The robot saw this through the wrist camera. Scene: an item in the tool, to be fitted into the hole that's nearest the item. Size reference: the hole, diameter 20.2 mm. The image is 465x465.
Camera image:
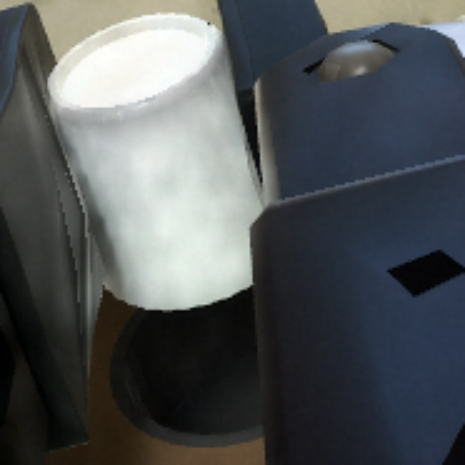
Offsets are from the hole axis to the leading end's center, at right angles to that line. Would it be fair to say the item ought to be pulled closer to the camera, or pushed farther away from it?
pulled

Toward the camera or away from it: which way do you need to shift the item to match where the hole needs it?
Toward

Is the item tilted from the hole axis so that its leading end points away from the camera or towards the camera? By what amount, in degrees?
towards, 1.9 degrees

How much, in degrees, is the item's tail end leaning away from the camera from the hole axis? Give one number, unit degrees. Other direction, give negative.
+1.9
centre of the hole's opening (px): [233, 342]
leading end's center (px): [199, 242]
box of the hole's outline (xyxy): [124, 262, 346, 434]
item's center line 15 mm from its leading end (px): [149, 104]
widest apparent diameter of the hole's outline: 230 px
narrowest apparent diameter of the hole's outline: 160 px
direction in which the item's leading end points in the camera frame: [0.27, 0.85, 0.45]

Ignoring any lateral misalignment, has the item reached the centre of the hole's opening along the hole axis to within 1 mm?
no
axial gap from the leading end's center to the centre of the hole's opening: 7.9 mm
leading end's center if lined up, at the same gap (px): [208, 277]
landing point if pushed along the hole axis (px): [223, 307]
